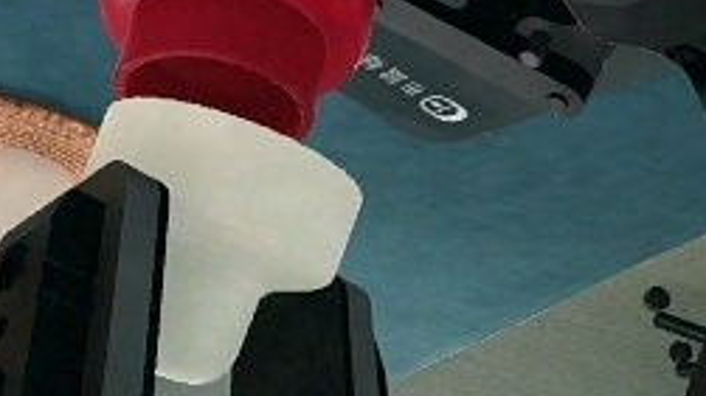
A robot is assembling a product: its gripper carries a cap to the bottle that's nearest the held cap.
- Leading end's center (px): [234, 156]
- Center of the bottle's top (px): [212, 107]
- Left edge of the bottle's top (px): [110, 85]
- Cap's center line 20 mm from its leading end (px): [186, 288]
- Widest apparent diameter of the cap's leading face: 269 px
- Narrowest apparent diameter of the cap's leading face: 71 px
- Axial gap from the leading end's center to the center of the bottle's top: 6.2 mm
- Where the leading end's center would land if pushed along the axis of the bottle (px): [242, 119]
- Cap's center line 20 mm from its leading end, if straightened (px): [206, 287]
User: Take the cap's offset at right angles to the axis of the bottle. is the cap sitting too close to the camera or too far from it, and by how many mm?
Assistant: too far from the camera, 1.8 mm
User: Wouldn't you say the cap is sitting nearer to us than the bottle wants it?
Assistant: No
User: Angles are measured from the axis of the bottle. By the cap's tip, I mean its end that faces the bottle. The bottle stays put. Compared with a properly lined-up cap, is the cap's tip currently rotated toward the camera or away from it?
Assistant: The tip is rotated 11° toward the camera.
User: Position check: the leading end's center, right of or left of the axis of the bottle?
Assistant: Right
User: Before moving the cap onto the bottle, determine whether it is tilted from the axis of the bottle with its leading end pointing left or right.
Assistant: Right
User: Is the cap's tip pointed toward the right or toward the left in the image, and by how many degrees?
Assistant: Toward the right, 8°
